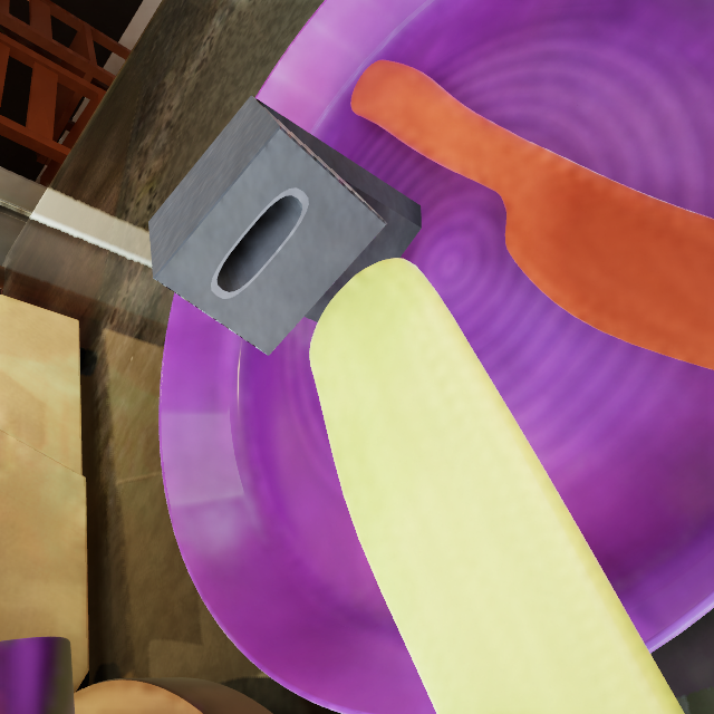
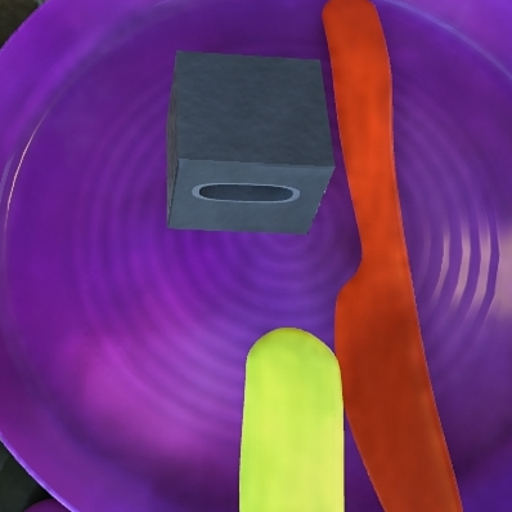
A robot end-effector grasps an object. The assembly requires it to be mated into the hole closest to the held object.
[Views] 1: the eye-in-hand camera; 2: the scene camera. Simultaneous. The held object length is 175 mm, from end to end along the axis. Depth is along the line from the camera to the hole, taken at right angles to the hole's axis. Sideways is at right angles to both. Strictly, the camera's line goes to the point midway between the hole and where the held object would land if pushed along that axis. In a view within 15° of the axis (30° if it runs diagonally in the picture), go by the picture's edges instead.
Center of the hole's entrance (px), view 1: (259,244)
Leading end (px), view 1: (347,291)
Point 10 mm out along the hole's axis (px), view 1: (269,265)
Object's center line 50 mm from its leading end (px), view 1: (487,571)
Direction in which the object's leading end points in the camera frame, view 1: [-0.23, -0.52, 0.83]
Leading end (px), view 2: (290,328)
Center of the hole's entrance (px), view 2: (246,193)
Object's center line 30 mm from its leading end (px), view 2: (294,474)
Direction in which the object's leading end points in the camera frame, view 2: [0.04, -0.82, 0.58]
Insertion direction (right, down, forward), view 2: [-0.02, -0.82, 0.57]
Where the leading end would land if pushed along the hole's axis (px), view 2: (278,201)
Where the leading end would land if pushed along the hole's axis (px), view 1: (300,220)
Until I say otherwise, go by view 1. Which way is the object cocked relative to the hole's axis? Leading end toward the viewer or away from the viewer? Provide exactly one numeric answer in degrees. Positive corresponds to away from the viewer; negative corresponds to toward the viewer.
-1
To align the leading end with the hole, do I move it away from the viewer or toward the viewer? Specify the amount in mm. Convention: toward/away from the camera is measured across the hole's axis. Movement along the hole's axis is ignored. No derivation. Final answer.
Away, 0.2 mm
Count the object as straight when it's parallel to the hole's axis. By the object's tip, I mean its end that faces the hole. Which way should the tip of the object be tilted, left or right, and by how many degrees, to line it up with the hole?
Left, 3 degrees
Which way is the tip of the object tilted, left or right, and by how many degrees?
Right, 3 degrees
